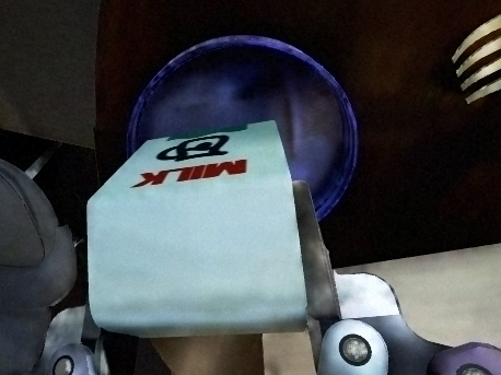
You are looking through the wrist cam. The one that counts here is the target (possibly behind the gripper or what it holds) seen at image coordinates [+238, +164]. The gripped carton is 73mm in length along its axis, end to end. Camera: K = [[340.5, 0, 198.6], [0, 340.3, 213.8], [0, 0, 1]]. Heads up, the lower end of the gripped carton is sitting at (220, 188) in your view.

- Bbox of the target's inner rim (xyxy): [129, 45, 353, 247]
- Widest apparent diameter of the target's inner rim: 224 px
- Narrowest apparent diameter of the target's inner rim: 202 px
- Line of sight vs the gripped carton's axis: 24.5°
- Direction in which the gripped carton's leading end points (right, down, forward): [0.12, -0.48, 0.87]
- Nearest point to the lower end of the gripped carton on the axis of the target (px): (239, 172)
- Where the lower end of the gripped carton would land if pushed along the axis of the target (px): (220, 179)

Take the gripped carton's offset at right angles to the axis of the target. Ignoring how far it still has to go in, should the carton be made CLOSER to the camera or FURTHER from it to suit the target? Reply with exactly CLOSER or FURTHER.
CLOSER

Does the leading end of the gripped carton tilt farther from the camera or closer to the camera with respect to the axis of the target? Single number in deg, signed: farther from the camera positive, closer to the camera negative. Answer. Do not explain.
+7.0

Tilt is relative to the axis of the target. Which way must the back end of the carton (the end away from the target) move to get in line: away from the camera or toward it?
Away from the camera

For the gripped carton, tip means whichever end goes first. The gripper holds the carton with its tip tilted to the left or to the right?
The tip is tilted to the right.

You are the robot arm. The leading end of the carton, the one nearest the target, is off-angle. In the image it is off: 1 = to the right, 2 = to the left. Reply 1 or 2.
1
